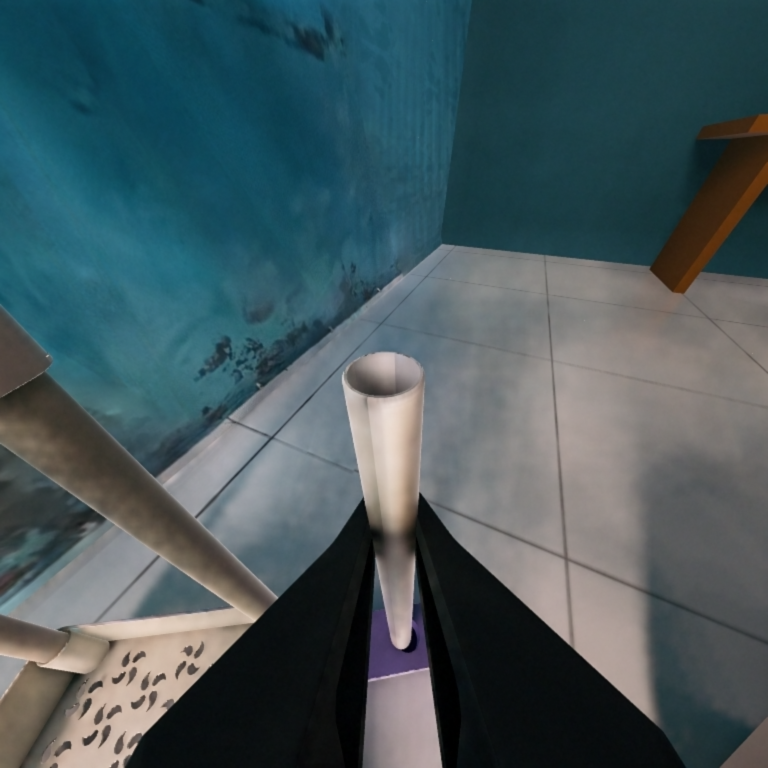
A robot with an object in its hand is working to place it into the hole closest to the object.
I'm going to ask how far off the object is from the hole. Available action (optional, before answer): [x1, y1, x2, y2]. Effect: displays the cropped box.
[350, 590, 450, 690]
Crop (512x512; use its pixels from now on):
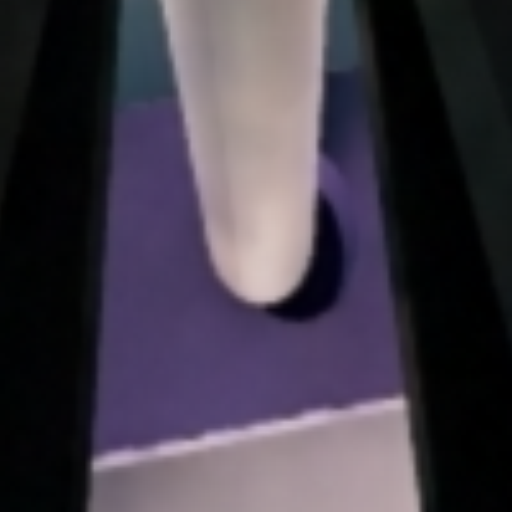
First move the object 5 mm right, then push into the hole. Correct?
No. Tilt the object's rear end 3 degrees right and 3 degrees toward the bottom of the picture, pivoting on its lower end. Then make that move, and push it straight in.
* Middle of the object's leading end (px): (259, 229)
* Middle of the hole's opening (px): (292, 228)
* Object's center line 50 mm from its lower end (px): (254, 149)
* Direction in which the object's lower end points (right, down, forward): [0.05, 0.79, 0.61]
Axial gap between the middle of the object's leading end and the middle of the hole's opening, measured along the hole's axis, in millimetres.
Unclear when looking along the axis: roughly 0 to 11 mm. A side view would settle it.
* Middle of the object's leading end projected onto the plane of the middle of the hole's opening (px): (258, 234)
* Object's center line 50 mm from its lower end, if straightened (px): (278, 173)
